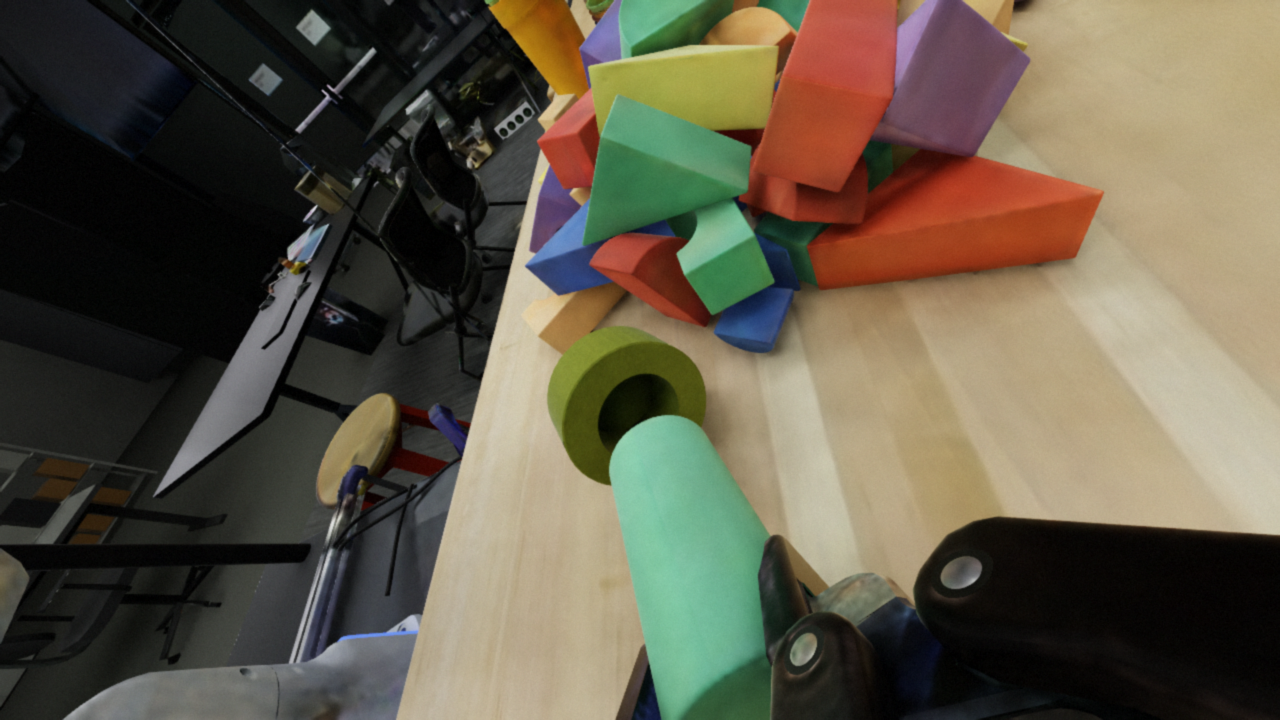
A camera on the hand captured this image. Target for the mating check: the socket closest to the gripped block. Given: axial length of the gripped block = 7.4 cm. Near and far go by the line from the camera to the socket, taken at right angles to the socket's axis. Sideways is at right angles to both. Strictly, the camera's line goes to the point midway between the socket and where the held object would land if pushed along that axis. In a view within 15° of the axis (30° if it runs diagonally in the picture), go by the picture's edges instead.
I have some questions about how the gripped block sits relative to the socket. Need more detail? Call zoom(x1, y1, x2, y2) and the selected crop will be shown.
zoom(420, 140, 1000, 720)
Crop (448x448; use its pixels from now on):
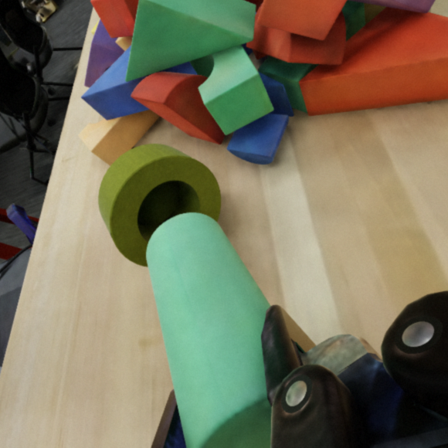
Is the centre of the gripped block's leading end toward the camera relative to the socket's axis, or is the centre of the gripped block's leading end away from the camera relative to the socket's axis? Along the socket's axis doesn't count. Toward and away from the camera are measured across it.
toward
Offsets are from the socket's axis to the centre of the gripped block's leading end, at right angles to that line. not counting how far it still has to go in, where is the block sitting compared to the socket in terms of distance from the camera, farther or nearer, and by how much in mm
nearer, 6.6 mm
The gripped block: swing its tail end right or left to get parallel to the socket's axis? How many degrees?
12° right
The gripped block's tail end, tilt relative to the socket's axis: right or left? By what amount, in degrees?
12° left
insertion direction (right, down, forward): [-0.40, -0.28, 0.87]
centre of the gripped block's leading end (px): (185, 247)
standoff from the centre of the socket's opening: 36.7 mm
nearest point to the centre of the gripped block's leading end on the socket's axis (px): (201, 247)
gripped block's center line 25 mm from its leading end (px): (202, 289)
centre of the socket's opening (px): (170, 214)
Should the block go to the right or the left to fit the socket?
It should go to the right.
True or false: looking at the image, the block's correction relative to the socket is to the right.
True
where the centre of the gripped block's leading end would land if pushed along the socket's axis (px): (155, 214)
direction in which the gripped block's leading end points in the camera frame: [-0.21, -0.39, 0.90]
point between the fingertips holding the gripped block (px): (246, 372)
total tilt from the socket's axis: 12°
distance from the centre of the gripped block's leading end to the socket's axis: 8.6 mm
